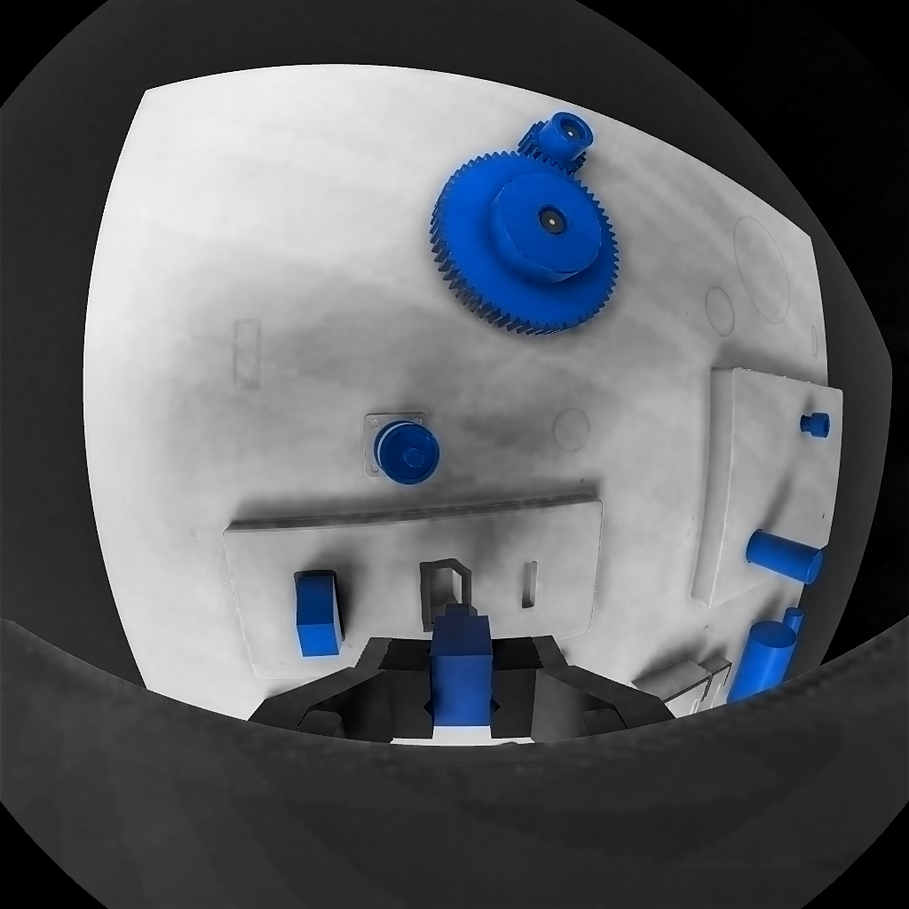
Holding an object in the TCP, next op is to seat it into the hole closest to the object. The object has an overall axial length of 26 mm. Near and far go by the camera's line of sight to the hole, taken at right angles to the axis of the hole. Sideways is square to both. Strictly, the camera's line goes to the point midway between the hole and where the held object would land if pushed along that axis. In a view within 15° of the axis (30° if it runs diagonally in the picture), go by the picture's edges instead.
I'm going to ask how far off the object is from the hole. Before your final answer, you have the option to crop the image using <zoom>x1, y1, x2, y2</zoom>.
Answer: <zoom>380, 500, 570, 690</zoom>
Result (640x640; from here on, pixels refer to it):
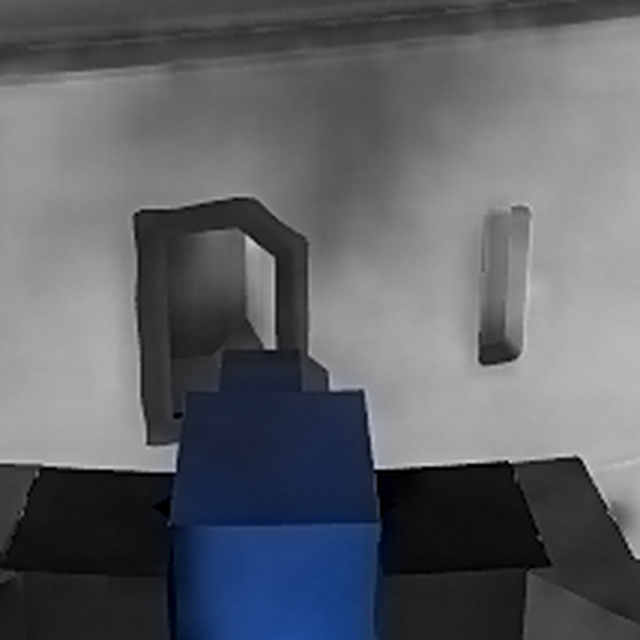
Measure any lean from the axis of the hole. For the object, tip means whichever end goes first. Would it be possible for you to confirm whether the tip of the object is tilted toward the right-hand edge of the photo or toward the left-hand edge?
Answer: It is tilted toward the right-hand edge.
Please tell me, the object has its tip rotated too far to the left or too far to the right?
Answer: Too far to the right.
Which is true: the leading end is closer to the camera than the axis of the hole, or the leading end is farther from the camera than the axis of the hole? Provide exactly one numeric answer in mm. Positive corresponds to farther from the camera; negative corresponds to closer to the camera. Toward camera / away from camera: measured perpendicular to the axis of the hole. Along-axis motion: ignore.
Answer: 2.3
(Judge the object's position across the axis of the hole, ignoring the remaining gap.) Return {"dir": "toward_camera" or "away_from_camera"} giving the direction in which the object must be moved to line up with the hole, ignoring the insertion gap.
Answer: {"dir": "toward_camera"}
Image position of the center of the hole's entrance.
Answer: [224, 325]
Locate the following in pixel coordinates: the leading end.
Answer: [275, 438]
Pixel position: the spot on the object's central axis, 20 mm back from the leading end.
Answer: [275, 596]
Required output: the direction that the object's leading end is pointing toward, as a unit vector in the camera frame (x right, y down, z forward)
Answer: [0.02, -0.13, 0.99]
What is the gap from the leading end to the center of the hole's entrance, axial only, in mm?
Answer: 15.8 mm
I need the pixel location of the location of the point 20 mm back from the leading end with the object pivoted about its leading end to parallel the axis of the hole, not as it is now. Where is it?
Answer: [360, 586]
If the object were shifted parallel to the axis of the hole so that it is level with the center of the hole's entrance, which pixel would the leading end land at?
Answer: [225, 348]
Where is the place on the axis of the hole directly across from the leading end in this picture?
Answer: [274, 412]
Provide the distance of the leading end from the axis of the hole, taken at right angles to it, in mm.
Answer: 2.4 mm
